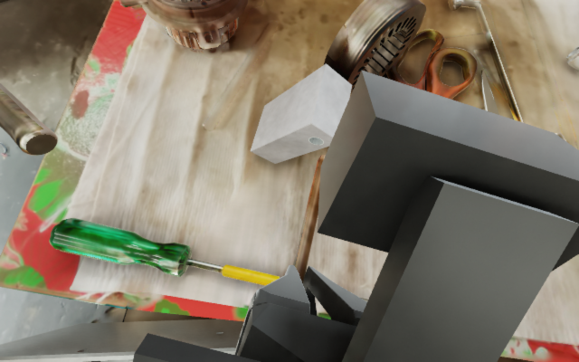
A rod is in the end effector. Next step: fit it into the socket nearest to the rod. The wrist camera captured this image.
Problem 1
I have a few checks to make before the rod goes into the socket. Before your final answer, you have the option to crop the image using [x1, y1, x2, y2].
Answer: [290, 110, 390, 210]
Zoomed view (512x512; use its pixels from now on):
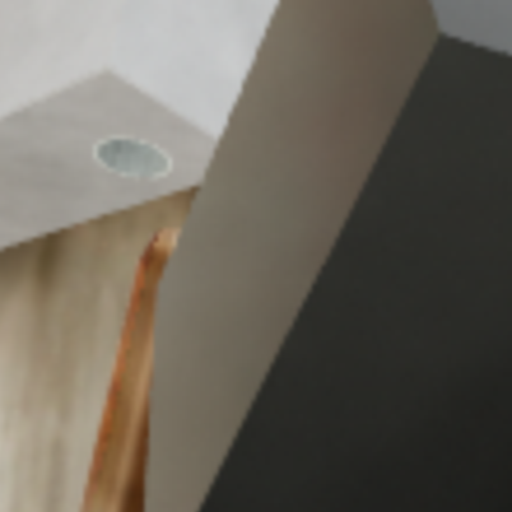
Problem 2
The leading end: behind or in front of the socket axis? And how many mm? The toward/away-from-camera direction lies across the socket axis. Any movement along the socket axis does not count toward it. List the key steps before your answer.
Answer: Leading end at (175, 239), socket at (132, 158)
Gap along the axis ≈ 12.1 mm
Pushed straight in, it lands at (191, 163)
Its miss has a component of 7.4 px toward the viewer
Scale that way ≈ 3.29 px/mm
Offset = 7.4 / 3.29 = 2.2 mm
Answer: 2.2 mm in front
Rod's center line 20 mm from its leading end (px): (145, 370)
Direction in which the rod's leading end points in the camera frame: [0.24, -0.92, 0.32]
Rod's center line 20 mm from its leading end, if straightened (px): (146, 370)
